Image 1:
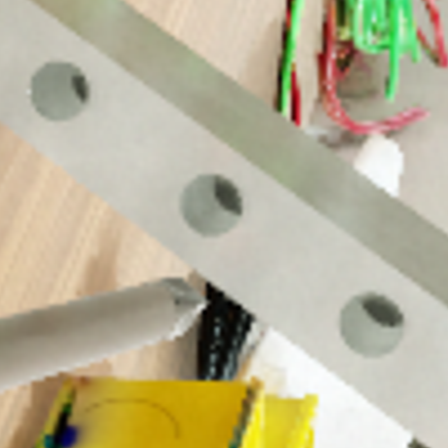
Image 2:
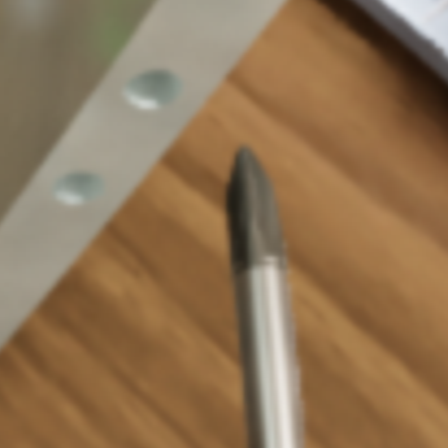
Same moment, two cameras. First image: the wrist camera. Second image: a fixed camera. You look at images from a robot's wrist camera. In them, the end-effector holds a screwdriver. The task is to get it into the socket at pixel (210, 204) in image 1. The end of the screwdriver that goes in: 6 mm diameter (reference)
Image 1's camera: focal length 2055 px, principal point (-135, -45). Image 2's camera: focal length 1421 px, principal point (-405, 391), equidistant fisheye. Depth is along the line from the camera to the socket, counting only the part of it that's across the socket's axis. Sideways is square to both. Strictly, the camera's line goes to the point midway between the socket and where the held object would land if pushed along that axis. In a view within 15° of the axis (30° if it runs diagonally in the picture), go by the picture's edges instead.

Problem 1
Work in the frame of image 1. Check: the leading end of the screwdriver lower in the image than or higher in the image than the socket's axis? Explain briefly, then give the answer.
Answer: Leading end at (198, 299), socket at (210, 204)
Gap along the axis ≈ 10.2 mm
Pushed straight in, it lands at (216, 284)
Its miss has a component of 79.6 px down in the image
Scale that way ≈ 9.09 px/mm
Offset = 79.6 / 9.09 = 8.8 mm
Answer: lower
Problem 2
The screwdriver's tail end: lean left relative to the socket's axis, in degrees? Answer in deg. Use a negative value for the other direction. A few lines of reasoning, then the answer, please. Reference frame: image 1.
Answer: Leading end at (198, 299)
30 mm back along its center line: (93, 327)
If it were straight, that would be at (135, 349)
The difference has a component of 42.5 px left
At about 10.66 px/mm, that's 42.5 / 10.66 = 4.0 mm
Its tail end leans asin(4.0 / 30) = 8° that way, so its leading end points right
Answer: 8
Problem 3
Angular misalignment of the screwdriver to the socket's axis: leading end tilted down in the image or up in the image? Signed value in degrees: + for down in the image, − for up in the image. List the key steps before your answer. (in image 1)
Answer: Leading end at (198, 299)
30 mm back along its center line: (93, 327)
If it were straight, that would be at (135, 349)
The difference has a component of 19.0 px up in the image
At about 10.86 px/mm, that's 19.0 / 10.86 = 1.7 mm
Its tail end leans asin(1.7 / 30) = 3° that way, so its leading end points down in the image
Answer: 3
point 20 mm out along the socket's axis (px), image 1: (173, 227)
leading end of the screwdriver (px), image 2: (243, 147)
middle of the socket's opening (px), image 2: (153, 89)
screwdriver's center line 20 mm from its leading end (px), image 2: (264, 322)
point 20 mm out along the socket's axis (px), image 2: (179, 241)
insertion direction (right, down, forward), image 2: [0.06, -0.90, 0.42]
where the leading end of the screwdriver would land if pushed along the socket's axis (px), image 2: (227, 72)
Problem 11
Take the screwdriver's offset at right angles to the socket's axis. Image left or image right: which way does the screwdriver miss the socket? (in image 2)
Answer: Image right
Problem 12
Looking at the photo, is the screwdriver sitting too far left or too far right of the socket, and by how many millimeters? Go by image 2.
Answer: Too far right, 8.8 mm
